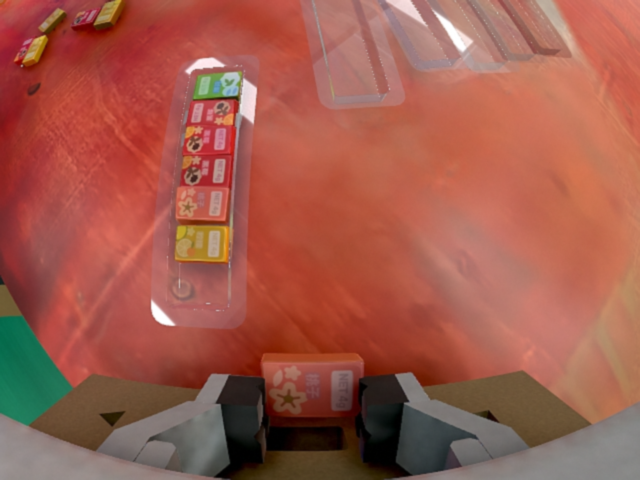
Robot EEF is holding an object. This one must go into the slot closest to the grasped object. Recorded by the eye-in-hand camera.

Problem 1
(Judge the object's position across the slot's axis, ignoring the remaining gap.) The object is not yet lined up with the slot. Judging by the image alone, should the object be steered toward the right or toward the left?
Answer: Toward the left
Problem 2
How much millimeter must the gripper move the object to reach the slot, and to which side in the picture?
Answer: 6 mm to the left
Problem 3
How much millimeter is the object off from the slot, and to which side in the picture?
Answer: 6 mm to the right
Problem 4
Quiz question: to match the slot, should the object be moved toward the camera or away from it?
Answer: Away from it
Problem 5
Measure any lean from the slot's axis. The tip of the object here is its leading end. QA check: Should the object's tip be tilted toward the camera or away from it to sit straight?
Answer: The tip should be tilted 5.1° away from the camera.
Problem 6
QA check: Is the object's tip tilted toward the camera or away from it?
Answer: The tip is tilted 5.1° toward the camera.
